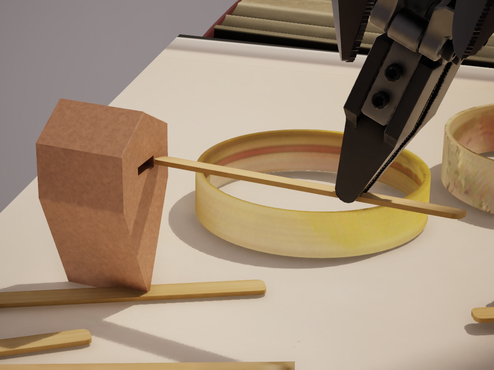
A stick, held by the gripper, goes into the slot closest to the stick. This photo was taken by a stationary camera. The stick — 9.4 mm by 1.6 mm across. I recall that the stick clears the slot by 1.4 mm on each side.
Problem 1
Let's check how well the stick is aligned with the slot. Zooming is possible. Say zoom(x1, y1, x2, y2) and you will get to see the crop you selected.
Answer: zoom(100, 100, 250, 250)
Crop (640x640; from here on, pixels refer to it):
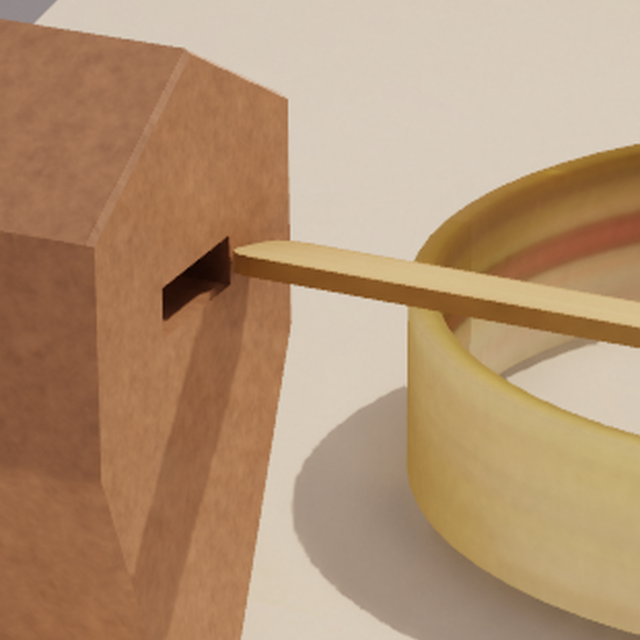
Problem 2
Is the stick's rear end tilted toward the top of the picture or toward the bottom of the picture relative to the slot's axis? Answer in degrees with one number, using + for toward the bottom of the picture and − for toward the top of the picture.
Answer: 0.5
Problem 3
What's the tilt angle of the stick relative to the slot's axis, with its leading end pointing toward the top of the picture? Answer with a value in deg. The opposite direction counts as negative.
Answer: 0.5
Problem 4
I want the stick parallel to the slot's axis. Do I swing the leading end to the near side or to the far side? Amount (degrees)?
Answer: 6.4° to the near side
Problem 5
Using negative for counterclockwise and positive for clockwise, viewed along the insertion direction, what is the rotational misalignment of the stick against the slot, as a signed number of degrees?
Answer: +13.0°
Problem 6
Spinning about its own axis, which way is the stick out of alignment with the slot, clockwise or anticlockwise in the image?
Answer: It's out clockwise.
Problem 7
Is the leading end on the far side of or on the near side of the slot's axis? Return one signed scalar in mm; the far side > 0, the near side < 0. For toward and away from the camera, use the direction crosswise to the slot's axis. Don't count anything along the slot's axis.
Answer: 7.6
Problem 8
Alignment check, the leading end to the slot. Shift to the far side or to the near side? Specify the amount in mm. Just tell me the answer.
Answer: 7.6 mm to the near side
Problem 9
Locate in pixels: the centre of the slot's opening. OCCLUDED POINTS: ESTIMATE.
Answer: (196, 286)
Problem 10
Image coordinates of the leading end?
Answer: (250, 254)
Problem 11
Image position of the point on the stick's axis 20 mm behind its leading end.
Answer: (462, 293)
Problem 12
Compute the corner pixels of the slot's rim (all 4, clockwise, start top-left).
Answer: (162, 288), (229, 234), (230, 284), (163, 339)
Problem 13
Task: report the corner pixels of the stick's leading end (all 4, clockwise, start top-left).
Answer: (222, 251), (279, 238), (278, 258), (221, 271)
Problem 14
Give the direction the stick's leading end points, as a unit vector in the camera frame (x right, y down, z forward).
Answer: [-0.88, -0.16, 0.46]
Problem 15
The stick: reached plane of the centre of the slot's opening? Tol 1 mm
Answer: Yes
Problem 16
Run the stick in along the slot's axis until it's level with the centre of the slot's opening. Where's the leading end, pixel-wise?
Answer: (241, 253)
